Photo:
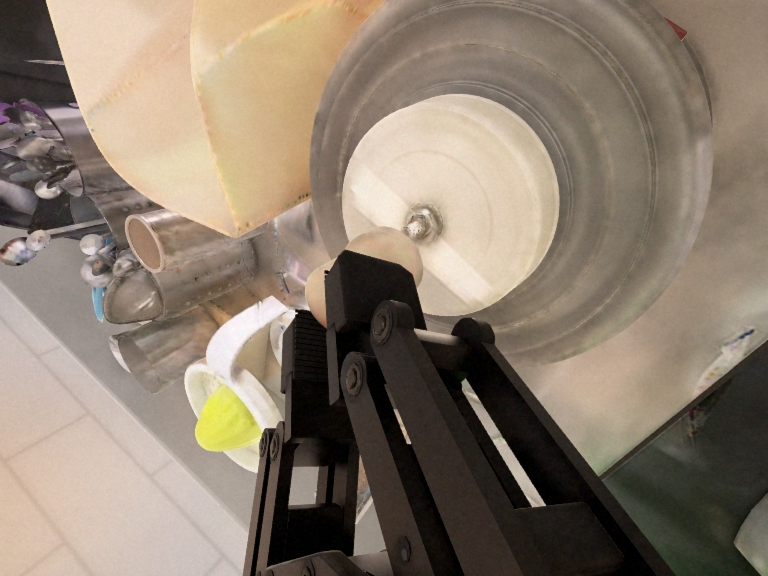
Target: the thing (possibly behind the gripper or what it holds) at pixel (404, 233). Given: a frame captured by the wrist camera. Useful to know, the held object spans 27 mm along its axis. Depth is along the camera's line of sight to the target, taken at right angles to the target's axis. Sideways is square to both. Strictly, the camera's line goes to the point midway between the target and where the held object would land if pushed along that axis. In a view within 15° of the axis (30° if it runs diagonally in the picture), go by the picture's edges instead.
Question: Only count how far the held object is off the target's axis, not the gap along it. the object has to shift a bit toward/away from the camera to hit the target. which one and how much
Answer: away, 10 mm

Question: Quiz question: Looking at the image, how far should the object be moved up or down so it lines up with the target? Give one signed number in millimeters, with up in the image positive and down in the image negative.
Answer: +5 mm
